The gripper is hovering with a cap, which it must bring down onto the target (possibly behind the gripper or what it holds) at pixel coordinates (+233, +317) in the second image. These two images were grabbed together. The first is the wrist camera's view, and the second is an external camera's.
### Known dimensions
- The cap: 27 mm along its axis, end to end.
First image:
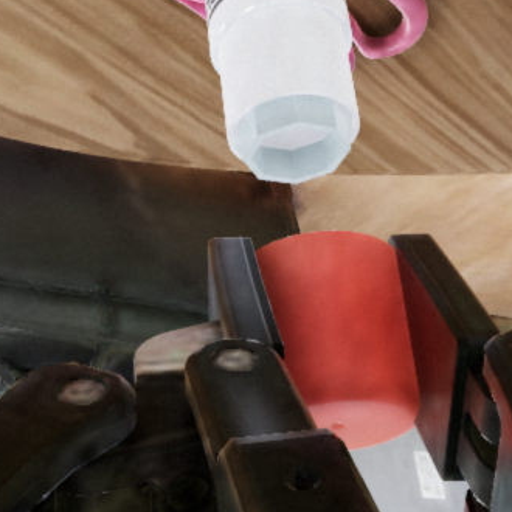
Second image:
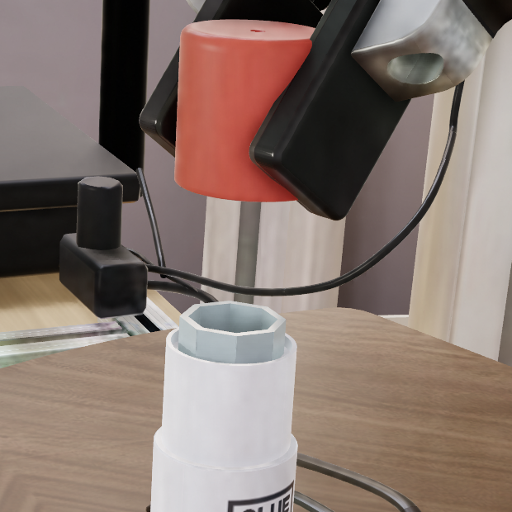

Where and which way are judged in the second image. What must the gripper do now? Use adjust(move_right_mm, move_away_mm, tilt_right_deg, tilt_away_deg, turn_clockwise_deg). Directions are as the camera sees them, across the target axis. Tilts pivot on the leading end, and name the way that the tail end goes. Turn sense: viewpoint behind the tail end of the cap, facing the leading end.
adjust(-1.7, -1.3, 1, 0, 0)
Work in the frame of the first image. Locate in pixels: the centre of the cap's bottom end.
(317, 271)
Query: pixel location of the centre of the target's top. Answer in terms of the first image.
(296, 154)
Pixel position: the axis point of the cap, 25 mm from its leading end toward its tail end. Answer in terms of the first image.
(336, 417)
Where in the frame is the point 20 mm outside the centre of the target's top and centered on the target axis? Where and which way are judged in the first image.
(310, 253)
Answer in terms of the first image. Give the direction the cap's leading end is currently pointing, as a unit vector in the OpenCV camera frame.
[-0.05, -0.87, 0.50]
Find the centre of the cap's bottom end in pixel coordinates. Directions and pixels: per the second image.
(250, 183)
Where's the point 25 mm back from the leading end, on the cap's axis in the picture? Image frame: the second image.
(257, 38)
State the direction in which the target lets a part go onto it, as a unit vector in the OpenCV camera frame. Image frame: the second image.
[-0.07, 0.94, 0.32]
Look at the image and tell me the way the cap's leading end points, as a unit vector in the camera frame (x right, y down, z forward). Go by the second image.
[-0.06, 0.95, 0.32]
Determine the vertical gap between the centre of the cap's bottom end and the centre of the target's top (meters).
0.0244 m
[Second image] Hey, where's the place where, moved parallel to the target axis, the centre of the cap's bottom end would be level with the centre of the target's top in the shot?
(242, 315)
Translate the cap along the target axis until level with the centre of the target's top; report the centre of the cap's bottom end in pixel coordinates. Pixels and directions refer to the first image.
(299, 147)
